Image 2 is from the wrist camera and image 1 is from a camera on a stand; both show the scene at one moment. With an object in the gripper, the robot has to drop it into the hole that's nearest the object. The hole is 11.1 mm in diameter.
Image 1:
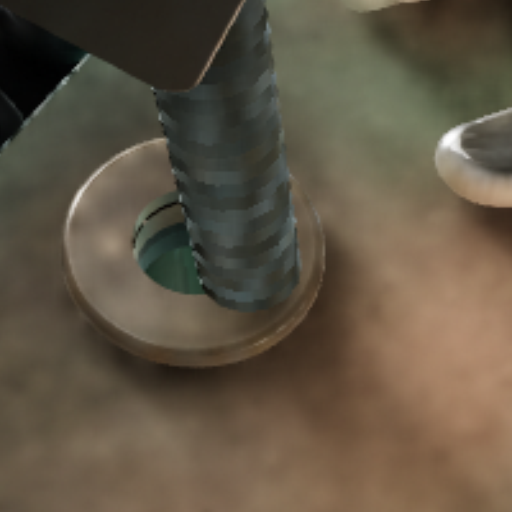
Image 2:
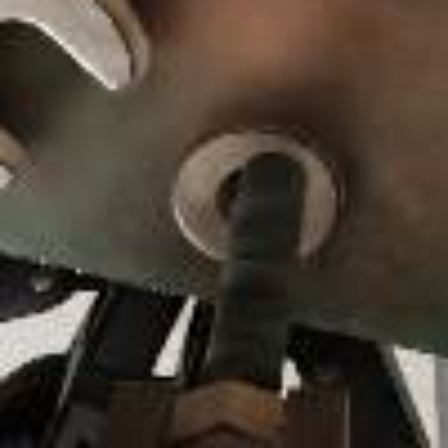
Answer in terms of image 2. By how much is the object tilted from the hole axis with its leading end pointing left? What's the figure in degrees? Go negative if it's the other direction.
-1.2
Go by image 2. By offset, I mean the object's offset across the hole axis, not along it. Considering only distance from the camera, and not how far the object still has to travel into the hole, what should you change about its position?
Move it farther from the camera
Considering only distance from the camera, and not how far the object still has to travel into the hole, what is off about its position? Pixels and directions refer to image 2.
It is too close to the camera
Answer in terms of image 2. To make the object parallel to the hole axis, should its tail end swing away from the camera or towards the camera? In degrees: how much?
towards, 9.6°
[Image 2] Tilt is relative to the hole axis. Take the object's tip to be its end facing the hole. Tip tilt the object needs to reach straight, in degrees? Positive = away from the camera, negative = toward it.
+9.6°
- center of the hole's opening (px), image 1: (194, 241)
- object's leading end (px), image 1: (250, 274)
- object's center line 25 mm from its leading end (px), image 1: (213, 76)
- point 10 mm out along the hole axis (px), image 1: (194, 180)
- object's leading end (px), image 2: (275, 173)
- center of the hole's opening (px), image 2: (256, 200)
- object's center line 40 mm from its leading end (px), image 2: (235, 426)
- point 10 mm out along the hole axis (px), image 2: (249, 244)
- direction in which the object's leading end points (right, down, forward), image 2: [0.08, -0.51, 0.86]
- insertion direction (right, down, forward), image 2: [0.04, -0.36, 0.93]
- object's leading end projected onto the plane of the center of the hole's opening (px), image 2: (276, 161)
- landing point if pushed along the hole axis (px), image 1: (249, 290)
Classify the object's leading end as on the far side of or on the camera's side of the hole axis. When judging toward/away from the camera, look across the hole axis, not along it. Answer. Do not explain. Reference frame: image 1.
camera's side
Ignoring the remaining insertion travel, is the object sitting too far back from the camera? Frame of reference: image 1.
No.
